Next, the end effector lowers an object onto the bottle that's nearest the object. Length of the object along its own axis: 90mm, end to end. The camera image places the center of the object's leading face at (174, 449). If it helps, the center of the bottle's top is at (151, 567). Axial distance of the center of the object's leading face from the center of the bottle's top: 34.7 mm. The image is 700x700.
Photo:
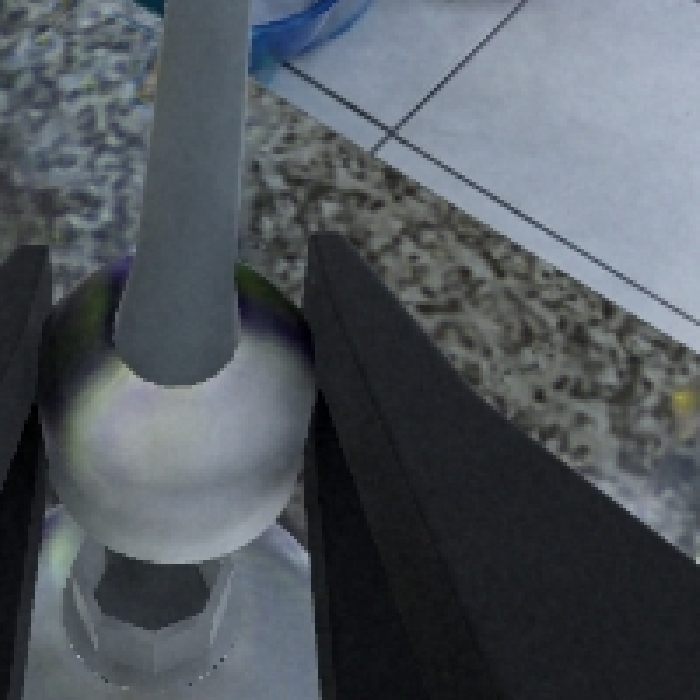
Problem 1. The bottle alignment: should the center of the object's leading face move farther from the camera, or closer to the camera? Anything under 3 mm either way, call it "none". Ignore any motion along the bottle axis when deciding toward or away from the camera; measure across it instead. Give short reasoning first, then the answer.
Leading end at (174, 449), bottle at (151, 567)
Gap along the axis ≈ 34.7 mm
Pushed straight on, it lands at (171, 569)
Its miss has a component of 1.4 px closer to the camera
Scale that way ≈ 7.24 px/mm
Offset = 1.4 / 7.24 = 0.2 mm
Final answer: none
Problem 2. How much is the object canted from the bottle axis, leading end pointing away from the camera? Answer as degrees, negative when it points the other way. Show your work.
If it were straight, the object would be seen about 26° from end-on
It's seen about 26° from end-on
Its upper end leans 26 - 26 = 0°
Final answer: 0
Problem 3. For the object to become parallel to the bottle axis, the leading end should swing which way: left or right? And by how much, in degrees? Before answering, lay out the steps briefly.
Leading end at (174, 449)
50 mm back along its center line: (181, 127)
If it were straight, that would be at (181, 118)
The difference has a component of 0.0 px left
At about 14.79 px/mm, that's 0.0 / 14.79 = 0.0 mm
Its upper end leans asin(0.0 / 50) = 0° that way
Final answer: 0°
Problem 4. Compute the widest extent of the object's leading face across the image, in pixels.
252
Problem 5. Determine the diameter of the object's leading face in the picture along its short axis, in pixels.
219
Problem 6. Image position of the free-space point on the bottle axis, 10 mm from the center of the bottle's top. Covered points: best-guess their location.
(151, 538)
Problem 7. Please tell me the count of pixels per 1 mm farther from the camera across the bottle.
7.2
